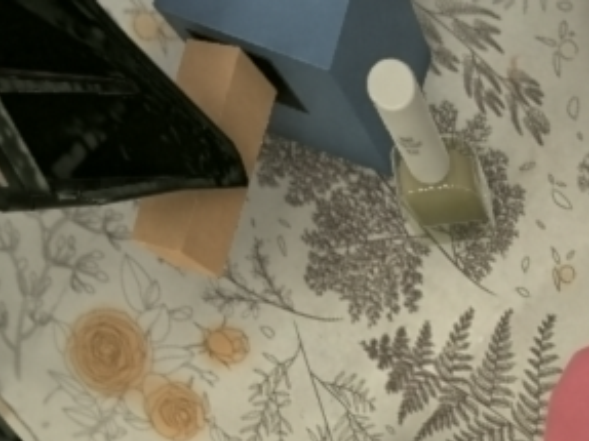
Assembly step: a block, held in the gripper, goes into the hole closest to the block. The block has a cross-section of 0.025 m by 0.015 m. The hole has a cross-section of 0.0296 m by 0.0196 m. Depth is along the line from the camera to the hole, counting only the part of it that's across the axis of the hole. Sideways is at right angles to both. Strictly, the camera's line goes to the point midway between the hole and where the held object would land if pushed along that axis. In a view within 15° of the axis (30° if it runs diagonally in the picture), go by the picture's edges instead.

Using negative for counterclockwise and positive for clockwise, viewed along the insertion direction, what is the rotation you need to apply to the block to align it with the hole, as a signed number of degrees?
+11°
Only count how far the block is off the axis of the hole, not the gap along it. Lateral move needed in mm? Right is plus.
5.0 mm
